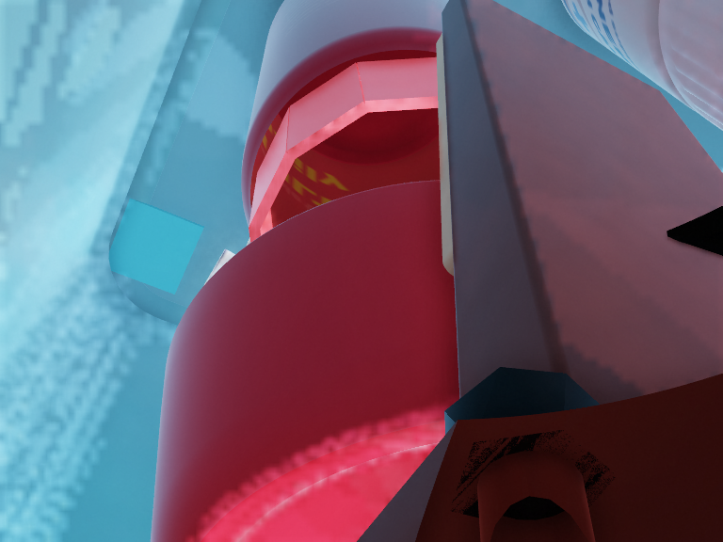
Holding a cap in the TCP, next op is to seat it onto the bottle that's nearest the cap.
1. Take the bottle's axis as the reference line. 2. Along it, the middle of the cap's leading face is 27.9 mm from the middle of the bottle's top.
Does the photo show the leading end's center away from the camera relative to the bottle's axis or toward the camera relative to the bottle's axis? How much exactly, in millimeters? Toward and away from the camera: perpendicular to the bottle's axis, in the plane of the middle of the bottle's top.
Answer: Toward, 0.8 mm
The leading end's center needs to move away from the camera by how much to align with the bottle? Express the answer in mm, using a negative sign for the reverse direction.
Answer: 0.8
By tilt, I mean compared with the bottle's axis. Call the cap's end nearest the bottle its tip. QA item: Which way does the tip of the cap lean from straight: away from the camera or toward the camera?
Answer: The tip leans 12.7° toward the camera.
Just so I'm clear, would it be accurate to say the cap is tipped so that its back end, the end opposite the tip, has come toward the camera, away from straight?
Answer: No
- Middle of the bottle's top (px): (414,255)
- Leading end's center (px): (418,383)
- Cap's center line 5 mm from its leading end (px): (427,423)
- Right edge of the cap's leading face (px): (664,330)
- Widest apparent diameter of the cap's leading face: 504 px
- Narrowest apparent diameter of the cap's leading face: 336 px
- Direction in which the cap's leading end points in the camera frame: [-0.10, -0.65, 0.75]
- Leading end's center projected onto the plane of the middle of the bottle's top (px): (393,254)
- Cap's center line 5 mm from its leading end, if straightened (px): (425,415)
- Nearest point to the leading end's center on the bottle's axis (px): (446,384)
